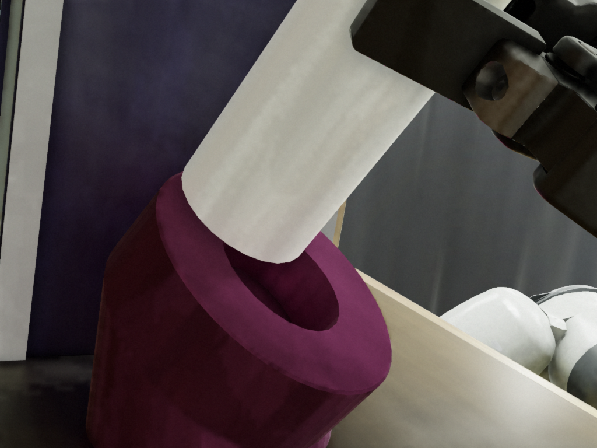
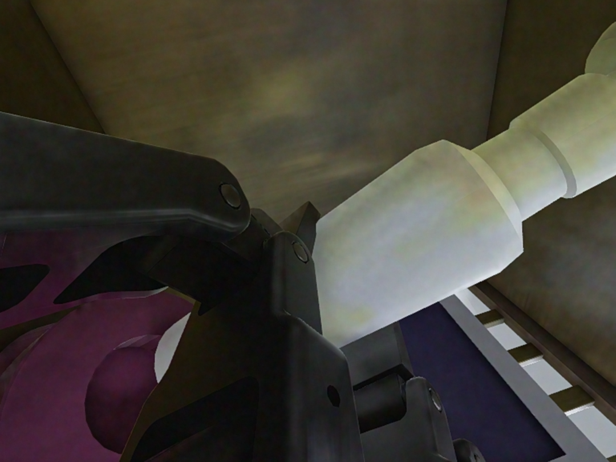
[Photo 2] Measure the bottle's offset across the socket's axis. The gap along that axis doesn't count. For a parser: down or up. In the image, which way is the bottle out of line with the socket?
up

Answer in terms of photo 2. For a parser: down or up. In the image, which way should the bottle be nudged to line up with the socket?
down

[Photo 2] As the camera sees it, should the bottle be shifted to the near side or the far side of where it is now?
the near side

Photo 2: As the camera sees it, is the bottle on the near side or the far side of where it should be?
the far side

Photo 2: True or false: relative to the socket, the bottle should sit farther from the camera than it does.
False

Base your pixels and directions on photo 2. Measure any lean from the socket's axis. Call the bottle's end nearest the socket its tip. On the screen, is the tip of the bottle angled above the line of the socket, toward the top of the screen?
No

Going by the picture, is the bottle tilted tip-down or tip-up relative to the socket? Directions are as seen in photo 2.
tip-down

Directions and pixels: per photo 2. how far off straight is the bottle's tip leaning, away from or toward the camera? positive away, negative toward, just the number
-2°

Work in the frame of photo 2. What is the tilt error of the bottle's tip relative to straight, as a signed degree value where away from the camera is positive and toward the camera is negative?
-2°

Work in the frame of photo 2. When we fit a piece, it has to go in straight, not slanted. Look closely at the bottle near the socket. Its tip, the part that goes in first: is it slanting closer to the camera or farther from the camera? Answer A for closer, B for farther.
A
